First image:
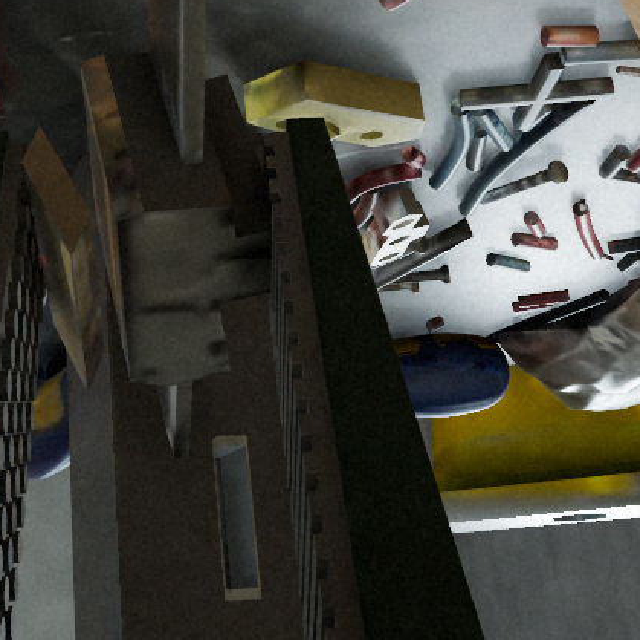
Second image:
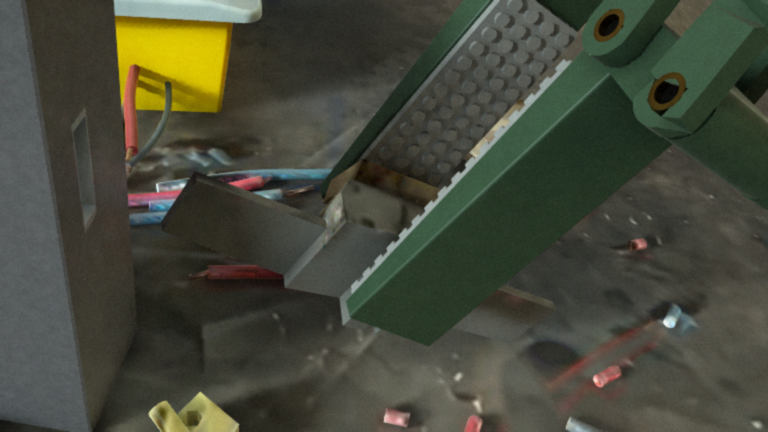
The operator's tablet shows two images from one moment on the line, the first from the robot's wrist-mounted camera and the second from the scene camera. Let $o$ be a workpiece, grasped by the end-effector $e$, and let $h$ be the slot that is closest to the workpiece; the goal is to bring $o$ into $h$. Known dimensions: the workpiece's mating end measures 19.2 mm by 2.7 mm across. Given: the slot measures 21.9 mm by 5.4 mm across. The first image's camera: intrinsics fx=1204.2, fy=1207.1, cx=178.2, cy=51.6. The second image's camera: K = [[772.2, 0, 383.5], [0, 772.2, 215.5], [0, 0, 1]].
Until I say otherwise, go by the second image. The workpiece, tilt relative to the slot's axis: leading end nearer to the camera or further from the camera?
Nearer
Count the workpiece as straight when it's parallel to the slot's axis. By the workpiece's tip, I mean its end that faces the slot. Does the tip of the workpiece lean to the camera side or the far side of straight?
It leans to the camera side, by 25.8°.
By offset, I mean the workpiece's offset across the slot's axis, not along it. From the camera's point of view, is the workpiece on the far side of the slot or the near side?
The far side
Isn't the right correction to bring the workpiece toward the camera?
Yes
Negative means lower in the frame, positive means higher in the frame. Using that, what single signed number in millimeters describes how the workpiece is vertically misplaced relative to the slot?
-2.3 mm
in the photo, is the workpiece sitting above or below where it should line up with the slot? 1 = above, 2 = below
2
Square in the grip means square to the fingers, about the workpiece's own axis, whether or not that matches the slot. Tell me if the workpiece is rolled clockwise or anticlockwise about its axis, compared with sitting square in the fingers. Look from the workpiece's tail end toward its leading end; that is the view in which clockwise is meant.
Anticlockwise
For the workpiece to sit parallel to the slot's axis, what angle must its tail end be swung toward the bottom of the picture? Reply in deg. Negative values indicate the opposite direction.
-8.1
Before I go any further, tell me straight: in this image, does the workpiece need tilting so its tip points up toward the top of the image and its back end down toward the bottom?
No
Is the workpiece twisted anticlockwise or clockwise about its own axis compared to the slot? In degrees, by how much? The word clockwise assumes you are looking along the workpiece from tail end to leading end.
5.5 degrees anticlockwise
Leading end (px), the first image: (168, 405)
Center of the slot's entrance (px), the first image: (236, 515)
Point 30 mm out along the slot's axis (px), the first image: (300, 493)
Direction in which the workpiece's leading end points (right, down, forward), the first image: [0.01, 0.75, 0.66]
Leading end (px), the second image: (176, 201)
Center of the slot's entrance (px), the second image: (85, 172)
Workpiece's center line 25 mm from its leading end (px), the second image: (283, 237)
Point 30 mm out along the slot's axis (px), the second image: (249, 203)
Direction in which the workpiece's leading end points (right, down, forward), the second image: [-0.83, -0.31, -0.46]
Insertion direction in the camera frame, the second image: [-0.98, -0.18, -0.04]
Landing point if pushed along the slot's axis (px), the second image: (116, 190)
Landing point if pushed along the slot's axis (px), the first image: (149, 418)
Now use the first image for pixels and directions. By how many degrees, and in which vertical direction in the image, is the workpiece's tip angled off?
26.7° down
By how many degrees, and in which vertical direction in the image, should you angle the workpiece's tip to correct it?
26.7° up
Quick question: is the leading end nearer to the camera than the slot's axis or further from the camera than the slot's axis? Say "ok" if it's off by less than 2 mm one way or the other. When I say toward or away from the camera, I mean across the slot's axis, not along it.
Nearer
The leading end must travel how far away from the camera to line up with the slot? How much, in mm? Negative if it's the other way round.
6.8
